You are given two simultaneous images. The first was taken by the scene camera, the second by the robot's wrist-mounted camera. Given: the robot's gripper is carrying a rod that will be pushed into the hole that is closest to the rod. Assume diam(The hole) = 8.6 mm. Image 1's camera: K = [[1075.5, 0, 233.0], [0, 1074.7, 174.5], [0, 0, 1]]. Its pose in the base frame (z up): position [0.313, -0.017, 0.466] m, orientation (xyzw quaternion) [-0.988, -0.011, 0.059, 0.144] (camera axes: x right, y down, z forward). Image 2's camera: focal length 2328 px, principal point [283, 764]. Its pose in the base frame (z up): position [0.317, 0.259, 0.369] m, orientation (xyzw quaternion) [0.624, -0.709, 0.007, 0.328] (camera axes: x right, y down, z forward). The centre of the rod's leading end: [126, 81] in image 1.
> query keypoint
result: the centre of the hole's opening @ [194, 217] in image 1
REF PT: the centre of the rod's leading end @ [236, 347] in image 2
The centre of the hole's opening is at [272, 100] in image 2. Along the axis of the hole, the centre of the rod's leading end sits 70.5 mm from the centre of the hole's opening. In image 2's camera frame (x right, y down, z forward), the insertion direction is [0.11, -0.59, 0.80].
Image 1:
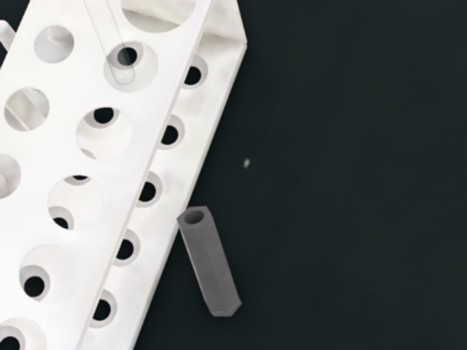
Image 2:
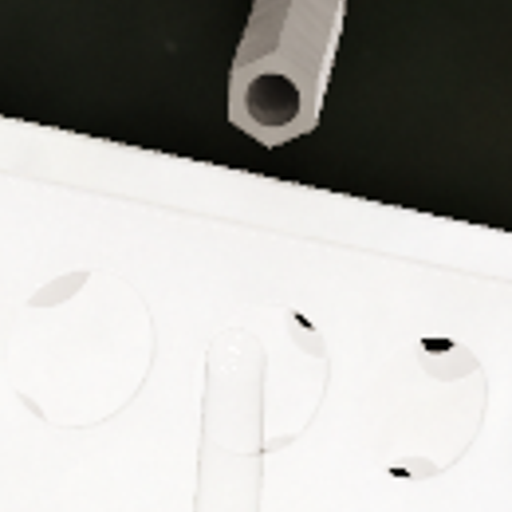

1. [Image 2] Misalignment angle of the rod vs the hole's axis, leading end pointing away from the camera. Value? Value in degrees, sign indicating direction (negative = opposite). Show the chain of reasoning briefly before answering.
Leading end at [236, 347]
30 mm back along its center line: [230, 456]
If it were straight, that would be at [205, 459]
The difference has a component of 9.2 px closer to the camera
At about 7.26 px/mm, that's 9.2 / 7.26 = 1.3 mm
Its tail end leans asin(1.3 / 30) = 2° that way, so its leading end points farther from the camera
=> 2

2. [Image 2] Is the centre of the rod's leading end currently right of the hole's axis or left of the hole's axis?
Right

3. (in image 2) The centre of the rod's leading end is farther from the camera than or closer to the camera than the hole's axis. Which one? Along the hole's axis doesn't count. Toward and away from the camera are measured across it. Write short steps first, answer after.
Image 2: leading end at [236, 347], hole at [272, 100]
Image 1: leading end at [126, 81], hole at [194, 217]
Let g be the gap along the axis, d the offset away from image 2's camera, and s the offset to the right in image 2
s ≈ 5.0 mm
In image 2 it looks 30.9 mm out along the axis: 0.37 g + 0.93 d - 0.02 s = 30.9
In image 1 it looks 55.1 mm out along the axis: 0.79 g + 0.36 d - 0.49 s = 55.1
Solving: g = 70.4 mm, d = 5.3 mm
=> Farther

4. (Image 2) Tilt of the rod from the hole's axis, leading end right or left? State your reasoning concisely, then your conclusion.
Leading end at [236, 347]
30 mm back along its center line: [230, 456]
If it were straight, that would be at [205, 459]
The difference has a component of 23.5 px right
At about 8.34 px/mm, that's 23.5 / 8.34 = 2.8 mm
Its tail end leans asin(2.8 / 30) = 5° that way, so its leading end points left
=> Left
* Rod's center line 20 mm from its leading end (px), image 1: [110, 38]
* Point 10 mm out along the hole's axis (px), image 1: [187, 198]
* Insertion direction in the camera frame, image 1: [0.23, 0.77, 0.59]
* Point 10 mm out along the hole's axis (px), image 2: [264, 124]
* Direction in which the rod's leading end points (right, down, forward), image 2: [0.01, -0.58, 0.81]
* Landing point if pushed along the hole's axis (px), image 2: [293, 143]
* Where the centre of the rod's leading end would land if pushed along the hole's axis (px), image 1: [177, 224]
